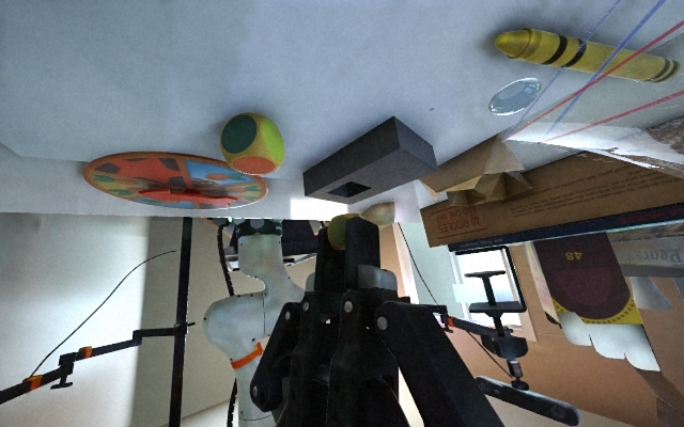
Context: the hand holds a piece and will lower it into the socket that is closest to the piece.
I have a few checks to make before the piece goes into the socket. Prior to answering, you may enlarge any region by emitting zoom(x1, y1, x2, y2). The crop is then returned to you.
zoom(280, 150, 390, 260)
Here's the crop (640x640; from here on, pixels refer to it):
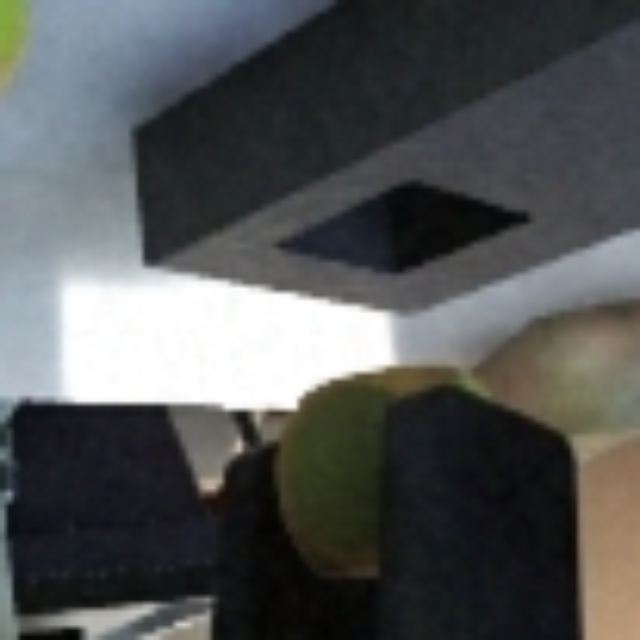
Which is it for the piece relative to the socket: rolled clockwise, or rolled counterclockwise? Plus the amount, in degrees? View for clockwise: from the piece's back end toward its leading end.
Clockwise, 15°
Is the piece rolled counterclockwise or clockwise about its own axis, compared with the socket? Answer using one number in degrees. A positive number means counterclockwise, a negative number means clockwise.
-15
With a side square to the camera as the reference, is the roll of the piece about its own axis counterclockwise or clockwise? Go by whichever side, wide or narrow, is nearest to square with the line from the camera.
Counterclockwise
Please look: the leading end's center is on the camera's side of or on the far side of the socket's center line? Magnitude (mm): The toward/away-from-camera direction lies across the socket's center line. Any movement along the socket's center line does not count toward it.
Far side, 0.4 mm
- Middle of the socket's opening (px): x=403, y=232
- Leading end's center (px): x=387, y=388
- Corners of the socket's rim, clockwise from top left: x=268, y=247, x=410, y=179, x=537, y=217, x=397, y=275
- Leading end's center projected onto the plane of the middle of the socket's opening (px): x=368, y=238
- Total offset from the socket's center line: 4.0 mm
